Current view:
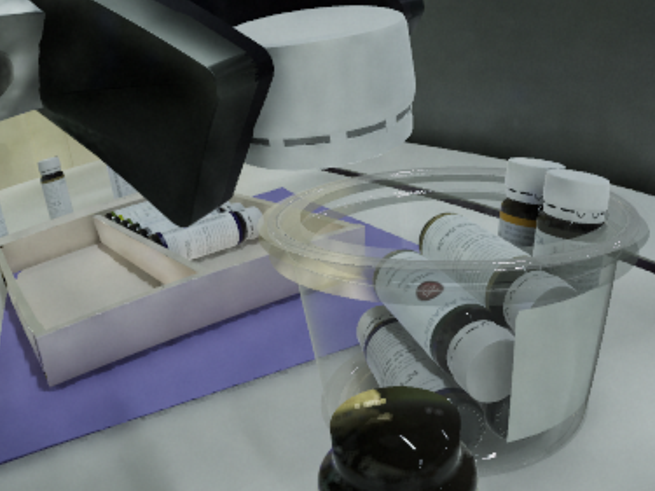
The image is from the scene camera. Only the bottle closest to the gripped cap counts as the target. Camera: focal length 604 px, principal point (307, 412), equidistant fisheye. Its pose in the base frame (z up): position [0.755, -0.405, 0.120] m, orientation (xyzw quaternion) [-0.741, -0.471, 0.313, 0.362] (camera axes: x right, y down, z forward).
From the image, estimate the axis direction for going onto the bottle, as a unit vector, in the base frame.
[0.00, 0.00, -1.00]
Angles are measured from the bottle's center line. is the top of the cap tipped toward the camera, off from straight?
yes
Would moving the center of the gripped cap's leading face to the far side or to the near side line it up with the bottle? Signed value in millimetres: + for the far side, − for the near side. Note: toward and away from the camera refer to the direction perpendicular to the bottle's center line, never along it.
-2.0
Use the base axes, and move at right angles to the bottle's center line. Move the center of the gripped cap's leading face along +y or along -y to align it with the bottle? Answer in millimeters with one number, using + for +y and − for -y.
+4.4
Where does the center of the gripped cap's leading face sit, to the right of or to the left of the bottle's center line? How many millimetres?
left, 5.7 mm
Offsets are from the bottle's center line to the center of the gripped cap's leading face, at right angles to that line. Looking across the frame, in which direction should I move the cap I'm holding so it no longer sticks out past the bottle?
To the right.
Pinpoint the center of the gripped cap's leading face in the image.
(322, 134)
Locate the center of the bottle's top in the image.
(394, 420)
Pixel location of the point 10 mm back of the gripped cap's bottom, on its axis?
(309, 52)
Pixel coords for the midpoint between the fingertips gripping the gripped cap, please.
(311, 104)
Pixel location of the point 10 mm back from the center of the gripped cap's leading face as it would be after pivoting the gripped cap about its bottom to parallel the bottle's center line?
(312, 50)
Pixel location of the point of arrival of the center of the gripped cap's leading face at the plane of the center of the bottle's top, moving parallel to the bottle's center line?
(353, 415)
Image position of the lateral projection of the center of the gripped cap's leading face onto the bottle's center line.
(373, 132)
